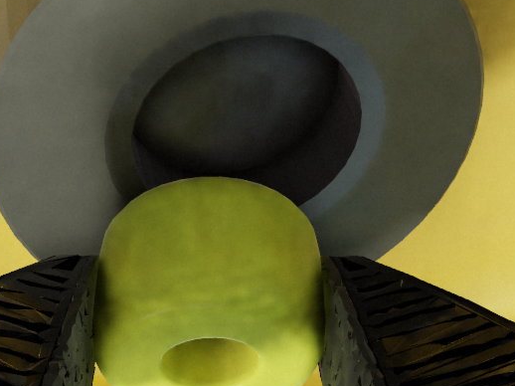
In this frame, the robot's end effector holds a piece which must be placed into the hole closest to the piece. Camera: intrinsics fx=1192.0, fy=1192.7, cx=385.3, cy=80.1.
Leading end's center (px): (210, 236)
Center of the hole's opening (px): (249, 133)
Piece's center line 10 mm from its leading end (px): (210, 301)
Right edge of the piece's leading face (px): (312, 222)
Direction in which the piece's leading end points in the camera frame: [-0.10, -0.71, 0.69]
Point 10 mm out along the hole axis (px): (266, 181)
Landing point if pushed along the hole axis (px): (203, 209)
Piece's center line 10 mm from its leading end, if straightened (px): (225, 289)

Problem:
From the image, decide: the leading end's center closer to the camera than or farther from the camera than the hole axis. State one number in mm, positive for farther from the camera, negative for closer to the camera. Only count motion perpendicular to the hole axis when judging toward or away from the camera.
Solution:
9.8

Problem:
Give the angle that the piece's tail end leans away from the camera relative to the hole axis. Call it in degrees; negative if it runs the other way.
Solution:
9.0

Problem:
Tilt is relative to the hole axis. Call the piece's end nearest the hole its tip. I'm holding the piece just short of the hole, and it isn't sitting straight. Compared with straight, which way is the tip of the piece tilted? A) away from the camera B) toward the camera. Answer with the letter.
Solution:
B

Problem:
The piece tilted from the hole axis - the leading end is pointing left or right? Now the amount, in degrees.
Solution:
12.9 deg right
